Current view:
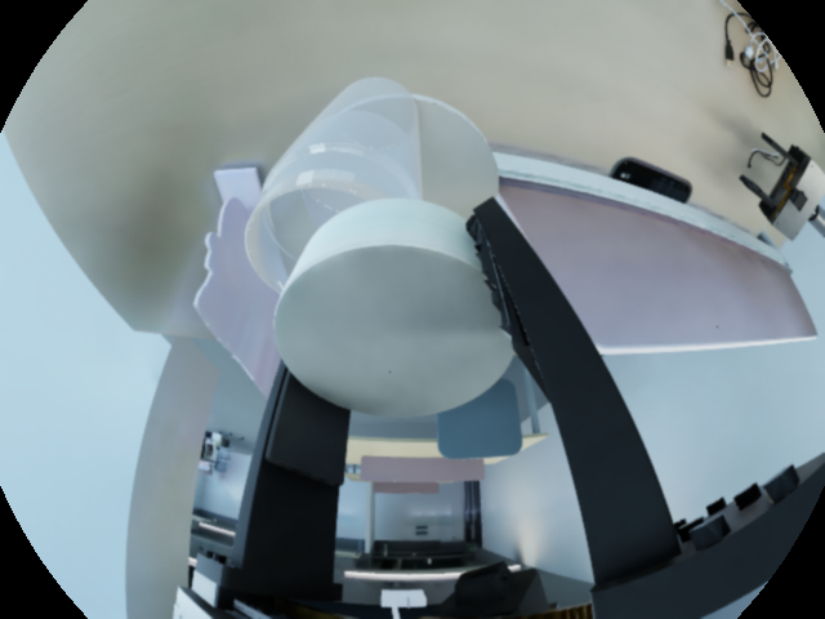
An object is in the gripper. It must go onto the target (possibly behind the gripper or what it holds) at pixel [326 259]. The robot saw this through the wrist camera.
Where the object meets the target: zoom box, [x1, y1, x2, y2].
[170, 0, 640, 470]
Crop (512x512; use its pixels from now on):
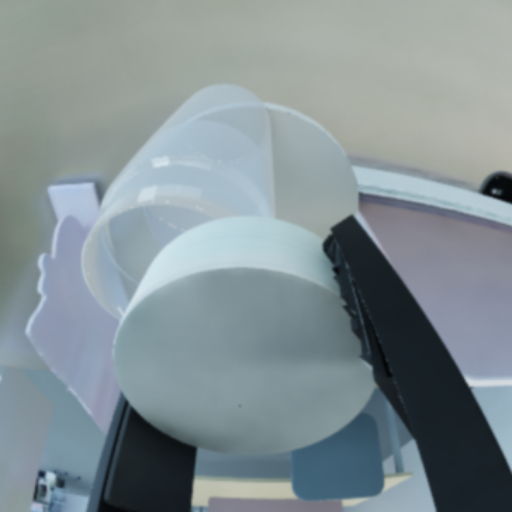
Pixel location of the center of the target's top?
(170, 283)
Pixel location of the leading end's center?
(249, 323)
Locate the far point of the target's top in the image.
(170, 339)
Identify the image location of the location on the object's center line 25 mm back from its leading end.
(246, 383)
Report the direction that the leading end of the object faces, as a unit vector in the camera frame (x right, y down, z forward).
[-0.01, -0.65, 0.76]
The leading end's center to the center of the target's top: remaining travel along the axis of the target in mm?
14.3 mm
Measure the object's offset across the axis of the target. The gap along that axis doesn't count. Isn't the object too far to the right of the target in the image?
Yes
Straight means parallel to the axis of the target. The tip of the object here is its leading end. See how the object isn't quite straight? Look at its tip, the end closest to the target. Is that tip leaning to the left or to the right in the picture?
Right
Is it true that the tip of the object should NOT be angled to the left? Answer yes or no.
no
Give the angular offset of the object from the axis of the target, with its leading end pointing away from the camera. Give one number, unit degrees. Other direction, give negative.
+13
